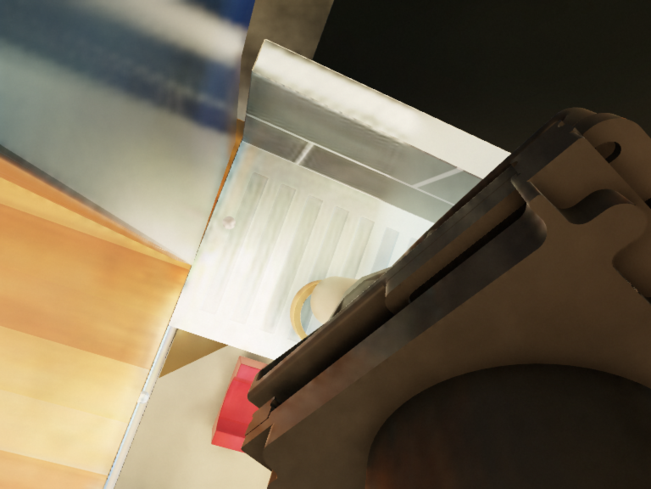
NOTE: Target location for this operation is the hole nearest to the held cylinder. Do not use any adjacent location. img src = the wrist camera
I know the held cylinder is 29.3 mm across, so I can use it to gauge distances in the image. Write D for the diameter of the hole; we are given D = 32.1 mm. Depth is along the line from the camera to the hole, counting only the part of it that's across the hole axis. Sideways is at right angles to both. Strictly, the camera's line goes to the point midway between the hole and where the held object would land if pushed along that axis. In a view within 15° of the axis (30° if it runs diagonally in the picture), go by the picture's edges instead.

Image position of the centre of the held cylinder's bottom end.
[334, 301]
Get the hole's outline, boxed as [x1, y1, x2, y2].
[300, 288, 354, 344]
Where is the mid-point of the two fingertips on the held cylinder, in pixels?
[380, 305]
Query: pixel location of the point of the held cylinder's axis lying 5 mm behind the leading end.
[337, 302]
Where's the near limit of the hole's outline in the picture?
[303, 303]
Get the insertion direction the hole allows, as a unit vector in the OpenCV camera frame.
[-0.23, 0.03, 0.97]
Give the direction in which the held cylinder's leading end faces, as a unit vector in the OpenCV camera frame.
[-0.26, 0.03, 0.97]
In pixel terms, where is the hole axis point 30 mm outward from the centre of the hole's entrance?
[341, 323]
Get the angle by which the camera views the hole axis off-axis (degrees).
15.8
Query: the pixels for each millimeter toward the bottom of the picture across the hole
1.7
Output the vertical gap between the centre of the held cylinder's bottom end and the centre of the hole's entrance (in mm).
1.4
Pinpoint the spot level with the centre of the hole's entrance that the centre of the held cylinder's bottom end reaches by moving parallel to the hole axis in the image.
[334, 301]
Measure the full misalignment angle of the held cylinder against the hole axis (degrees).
1.6
